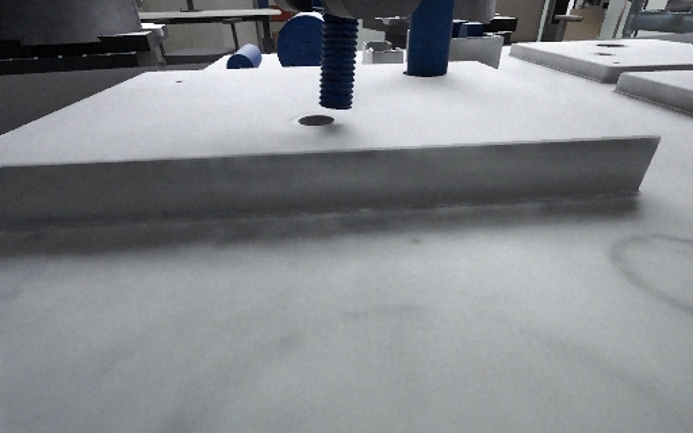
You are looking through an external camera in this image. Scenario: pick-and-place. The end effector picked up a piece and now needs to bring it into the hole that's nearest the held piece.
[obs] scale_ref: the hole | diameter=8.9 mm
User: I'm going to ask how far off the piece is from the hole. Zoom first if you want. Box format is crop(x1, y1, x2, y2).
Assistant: crop(260, 0, 430, 170)
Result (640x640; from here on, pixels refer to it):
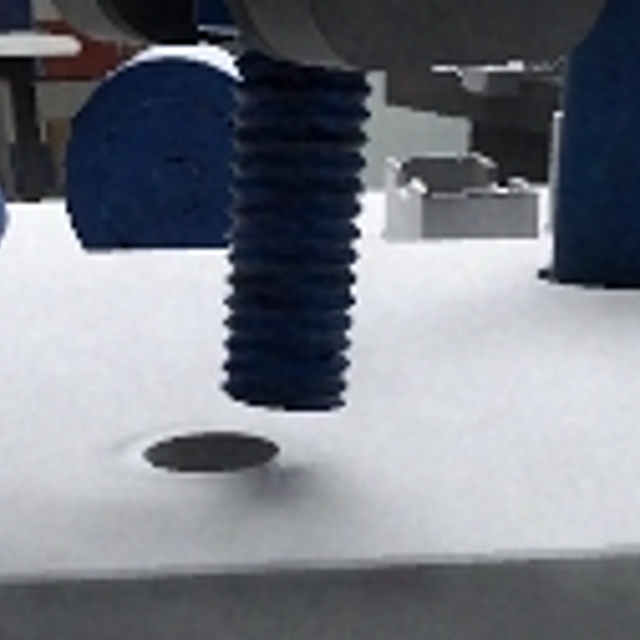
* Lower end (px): [283, 398]
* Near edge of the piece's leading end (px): [286, 412]
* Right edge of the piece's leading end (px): [347, 403]
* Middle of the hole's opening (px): [210, 450]
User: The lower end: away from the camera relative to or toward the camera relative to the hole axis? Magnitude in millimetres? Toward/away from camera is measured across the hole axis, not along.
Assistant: Toward, 3.3 mm
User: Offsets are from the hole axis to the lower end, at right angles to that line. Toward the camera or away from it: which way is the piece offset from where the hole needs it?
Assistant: Toward
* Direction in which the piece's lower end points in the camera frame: [-0.08, 0.88, 0.47]
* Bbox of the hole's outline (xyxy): [142, 431, 276, 470]
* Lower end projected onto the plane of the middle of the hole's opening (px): [285, 462]
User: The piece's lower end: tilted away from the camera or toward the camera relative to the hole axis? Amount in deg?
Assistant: Toward, 3°
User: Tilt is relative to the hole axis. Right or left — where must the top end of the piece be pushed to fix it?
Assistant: It must be pushed to the left.
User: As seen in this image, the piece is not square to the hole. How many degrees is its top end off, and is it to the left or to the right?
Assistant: 6 degrees, to the right
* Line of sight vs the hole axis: 74°
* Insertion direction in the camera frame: [0.02, 0.85, 0.52]
